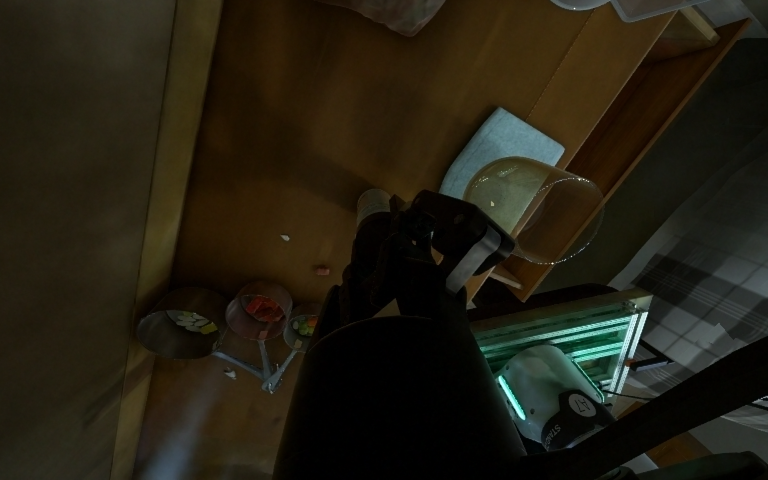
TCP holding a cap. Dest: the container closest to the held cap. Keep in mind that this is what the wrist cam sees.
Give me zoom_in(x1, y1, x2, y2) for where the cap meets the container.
zoom_in(340, 180, 440, 280)
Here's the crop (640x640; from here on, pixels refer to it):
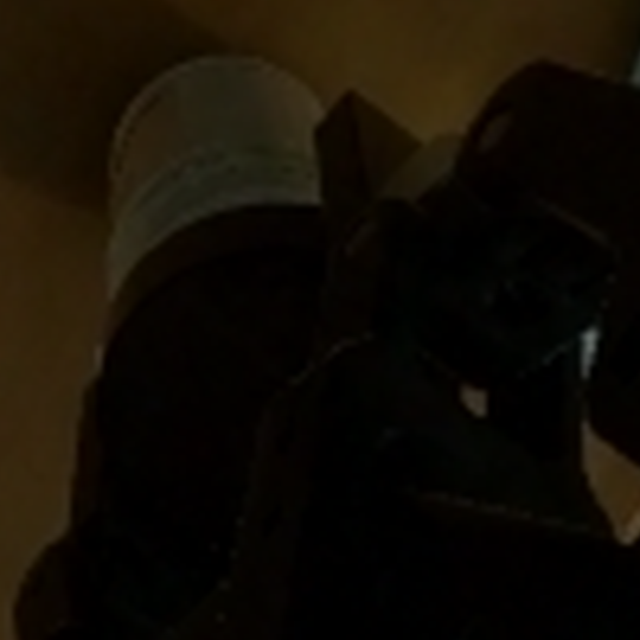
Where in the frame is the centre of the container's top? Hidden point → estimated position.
(264, 327)
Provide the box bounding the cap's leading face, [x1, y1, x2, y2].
[100, 200, 453, 502]
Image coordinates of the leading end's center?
(277, 361)
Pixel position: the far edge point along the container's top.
(295, 454)
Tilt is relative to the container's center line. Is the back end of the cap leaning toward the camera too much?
No
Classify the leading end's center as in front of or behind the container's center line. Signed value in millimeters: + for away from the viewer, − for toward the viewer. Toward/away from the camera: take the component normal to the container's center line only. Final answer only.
-0.5
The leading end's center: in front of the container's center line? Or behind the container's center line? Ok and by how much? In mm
in front, 0.5 mm
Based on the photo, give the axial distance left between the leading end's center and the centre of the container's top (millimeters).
13.6 mm
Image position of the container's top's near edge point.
(230, 190)
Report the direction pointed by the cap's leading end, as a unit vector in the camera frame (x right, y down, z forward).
[-0.04, -0.54, 0.84]
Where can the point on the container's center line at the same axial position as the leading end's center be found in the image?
(273, 365)
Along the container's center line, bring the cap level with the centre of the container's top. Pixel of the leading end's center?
(267, 323)
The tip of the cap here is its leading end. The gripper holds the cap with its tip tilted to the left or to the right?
The tip is tilted to the right.
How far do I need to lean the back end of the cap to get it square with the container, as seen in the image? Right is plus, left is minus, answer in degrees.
5°
